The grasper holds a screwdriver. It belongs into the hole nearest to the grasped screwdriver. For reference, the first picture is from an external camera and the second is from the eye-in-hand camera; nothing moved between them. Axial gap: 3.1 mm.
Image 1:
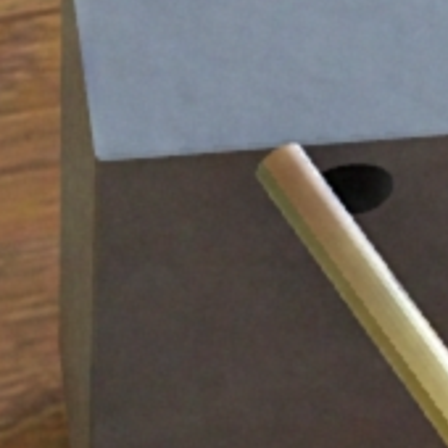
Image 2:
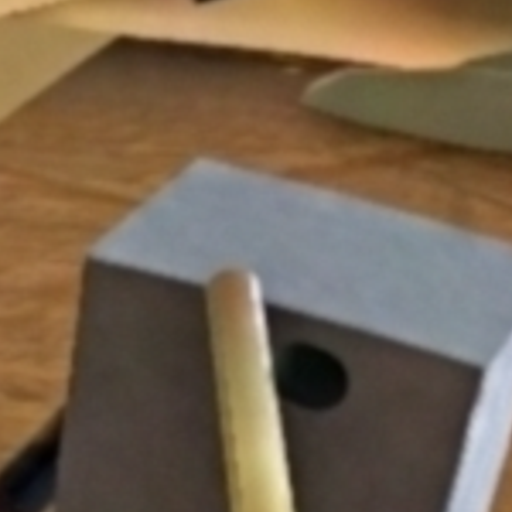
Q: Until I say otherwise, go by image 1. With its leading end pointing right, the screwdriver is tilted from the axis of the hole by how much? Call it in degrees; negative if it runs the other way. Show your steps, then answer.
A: Leading end at (276, 158)
20 mm back along its center line: (394, 341)
If it were straight, that would be at (312, 344)
The difference has a component of 80.8 px right
At about 12.23 px/mm, that's 80.8 / 12.23 = 6.6 mm
Its back end leans asin(6.6 / 20) = 19° that way, so its leading end points left
So: -19
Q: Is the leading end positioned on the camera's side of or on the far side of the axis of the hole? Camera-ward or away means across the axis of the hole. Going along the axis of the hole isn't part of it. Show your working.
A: Image 1: leading end at (276, 158), hole at (350, 189)
Image 2: leading end at (232, 285), hole at (308, 376)
Let g be the gap along the axis, d the offset away from image 1's camera, and s the offset to the right in image 1
s ≈ -5.8 mm
In image 1 it looks -4.0 mm out along the axis: 0.78 g + 0.63 d + 0.01 s = -4.0
In image 2 it looks -10.5 mm across the axis (right is positive): 0.57 d + 0.82 s = -10.5
Solving: g = 3.1 mm, d = -10.1 mm
So: camera's side
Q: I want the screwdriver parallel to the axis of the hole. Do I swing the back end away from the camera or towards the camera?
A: towards
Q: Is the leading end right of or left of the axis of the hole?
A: left
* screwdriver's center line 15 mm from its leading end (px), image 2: (235, 377)
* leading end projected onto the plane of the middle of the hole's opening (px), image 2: (243, 274)
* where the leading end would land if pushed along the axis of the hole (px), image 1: (271, 131)
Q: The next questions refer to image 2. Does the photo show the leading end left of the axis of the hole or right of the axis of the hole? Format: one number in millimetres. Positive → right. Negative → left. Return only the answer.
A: -6.3
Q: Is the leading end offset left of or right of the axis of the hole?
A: left
